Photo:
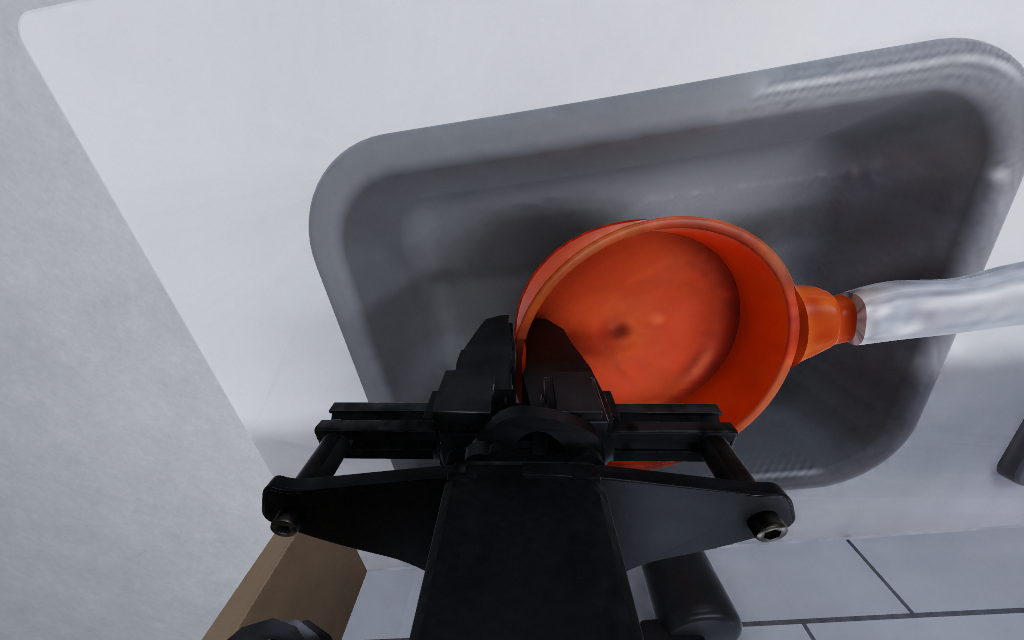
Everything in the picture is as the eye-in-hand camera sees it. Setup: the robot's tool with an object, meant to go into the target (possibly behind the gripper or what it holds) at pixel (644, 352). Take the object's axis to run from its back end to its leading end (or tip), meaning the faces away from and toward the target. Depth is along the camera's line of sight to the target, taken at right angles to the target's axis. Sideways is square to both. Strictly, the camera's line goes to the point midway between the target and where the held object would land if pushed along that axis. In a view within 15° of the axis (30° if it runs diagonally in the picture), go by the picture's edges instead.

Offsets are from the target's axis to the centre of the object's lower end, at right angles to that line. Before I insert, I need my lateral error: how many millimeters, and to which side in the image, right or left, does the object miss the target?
1.0 mm, left

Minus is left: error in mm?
-1.0 mm

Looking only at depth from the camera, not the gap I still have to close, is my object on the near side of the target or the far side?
It's on the near side.

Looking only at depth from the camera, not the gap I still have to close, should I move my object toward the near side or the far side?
Toward the far side.
